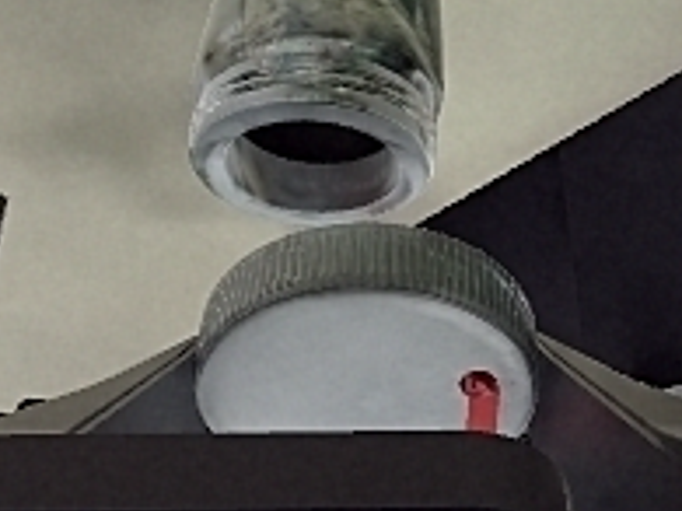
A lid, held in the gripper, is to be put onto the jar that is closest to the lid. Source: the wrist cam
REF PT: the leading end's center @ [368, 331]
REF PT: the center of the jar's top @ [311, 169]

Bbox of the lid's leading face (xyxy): [203, 218, 534, 427]
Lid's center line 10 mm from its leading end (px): [366, 396]
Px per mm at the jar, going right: 5.4
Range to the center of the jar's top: 17.5 cm
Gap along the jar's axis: 28.1 mm
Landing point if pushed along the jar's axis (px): [377, 167]

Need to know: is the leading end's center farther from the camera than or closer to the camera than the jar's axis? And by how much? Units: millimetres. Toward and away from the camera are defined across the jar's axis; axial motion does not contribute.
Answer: 2.4 mm closer

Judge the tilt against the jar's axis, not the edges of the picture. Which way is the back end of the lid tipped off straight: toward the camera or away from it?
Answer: The back end is tipped toward the camera.

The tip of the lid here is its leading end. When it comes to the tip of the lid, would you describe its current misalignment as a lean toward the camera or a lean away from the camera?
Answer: Away

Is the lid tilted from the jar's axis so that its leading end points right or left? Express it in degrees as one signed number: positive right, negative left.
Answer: 0
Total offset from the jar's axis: 12.2 mm
